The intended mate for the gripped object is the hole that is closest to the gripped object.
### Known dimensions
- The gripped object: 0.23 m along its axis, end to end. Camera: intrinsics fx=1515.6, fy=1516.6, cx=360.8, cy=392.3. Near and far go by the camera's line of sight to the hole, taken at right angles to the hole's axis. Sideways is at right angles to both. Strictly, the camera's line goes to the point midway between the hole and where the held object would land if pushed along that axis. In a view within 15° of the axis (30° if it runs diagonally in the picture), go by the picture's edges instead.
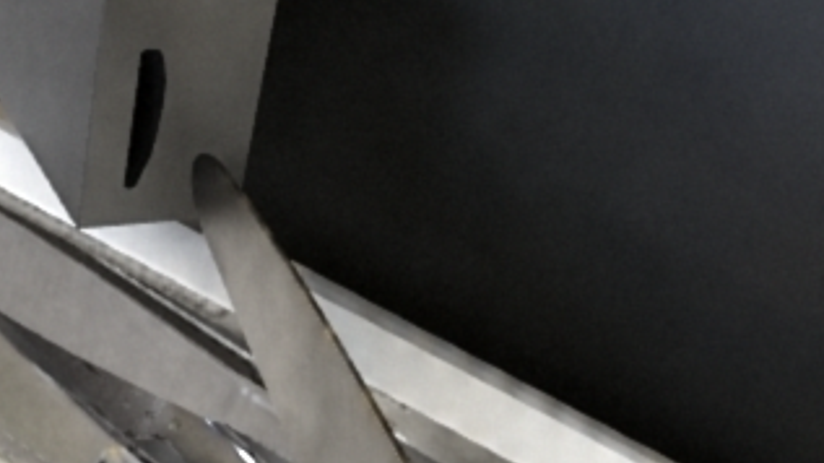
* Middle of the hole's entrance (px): (146, 120)
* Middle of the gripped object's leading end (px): (195, 166)
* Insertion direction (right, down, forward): [-0.45, -0.62, 0.65]
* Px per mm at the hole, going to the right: 8.5
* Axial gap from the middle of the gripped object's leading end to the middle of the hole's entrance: 2.4 mm
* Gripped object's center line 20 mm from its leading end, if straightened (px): (263, 259)
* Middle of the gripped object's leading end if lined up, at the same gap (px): (153, 131)
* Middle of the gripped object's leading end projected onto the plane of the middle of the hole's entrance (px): (187, 156)

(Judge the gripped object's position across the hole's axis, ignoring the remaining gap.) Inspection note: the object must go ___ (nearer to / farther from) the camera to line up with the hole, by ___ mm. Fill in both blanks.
Nearer to, 7.8 mm

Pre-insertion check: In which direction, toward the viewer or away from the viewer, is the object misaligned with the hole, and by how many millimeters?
Away from the viewer, 7.8 mm
